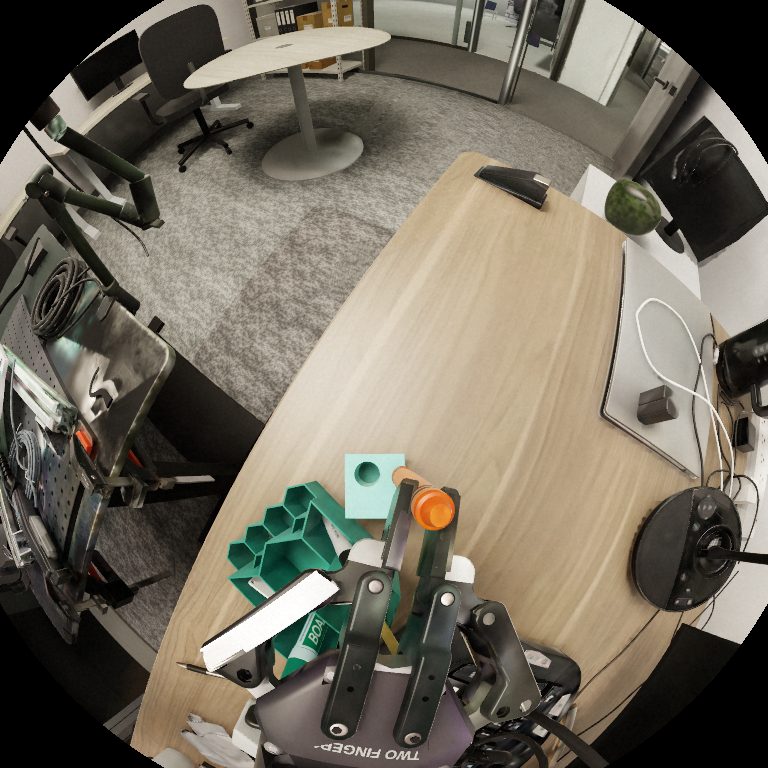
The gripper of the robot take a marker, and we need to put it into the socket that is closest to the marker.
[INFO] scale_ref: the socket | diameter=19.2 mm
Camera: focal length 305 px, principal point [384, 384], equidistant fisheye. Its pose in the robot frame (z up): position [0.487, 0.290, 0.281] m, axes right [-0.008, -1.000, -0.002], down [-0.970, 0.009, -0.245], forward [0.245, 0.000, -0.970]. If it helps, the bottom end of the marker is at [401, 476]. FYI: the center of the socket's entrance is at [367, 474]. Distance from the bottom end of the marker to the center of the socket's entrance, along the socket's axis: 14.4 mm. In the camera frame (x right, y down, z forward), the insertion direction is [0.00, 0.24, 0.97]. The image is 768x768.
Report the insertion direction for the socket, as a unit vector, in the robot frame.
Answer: [0.00, 0.00, -1.00]

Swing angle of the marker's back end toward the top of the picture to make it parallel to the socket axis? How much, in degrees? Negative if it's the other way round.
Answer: 4

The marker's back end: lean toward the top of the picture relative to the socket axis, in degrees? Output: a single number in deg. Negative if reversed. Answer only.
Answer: -4

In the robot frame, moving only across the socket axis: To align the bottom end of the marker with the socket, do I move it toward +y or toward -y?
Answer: +y

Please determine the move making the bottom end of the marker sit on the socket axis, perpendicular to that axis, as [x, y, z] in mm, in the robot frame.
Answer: [0.8, 24.9, 0.0]

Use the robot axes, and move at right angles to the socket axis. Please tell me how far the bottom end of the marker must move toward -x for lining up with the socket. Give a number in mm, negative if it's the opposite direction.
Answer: -0.8

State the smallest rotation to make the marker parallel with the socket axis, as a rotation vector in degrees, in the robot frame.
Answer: [-3, 4, 0]

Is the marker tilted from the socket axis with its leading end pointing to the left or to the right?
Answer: Left

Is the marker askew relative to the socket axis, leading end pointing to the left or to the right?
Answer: Left
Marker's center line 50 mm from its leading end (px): [411, 486]
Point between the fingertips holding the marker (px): [425, 490]
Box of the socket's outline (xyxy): [354, 461, 379, 486]
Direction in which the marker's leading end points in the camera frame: [-0.05, 0.18, 0.98]
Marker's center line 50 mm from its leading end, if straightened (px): [406, 481]
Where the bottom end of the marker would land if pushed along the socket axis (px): [400, 475]
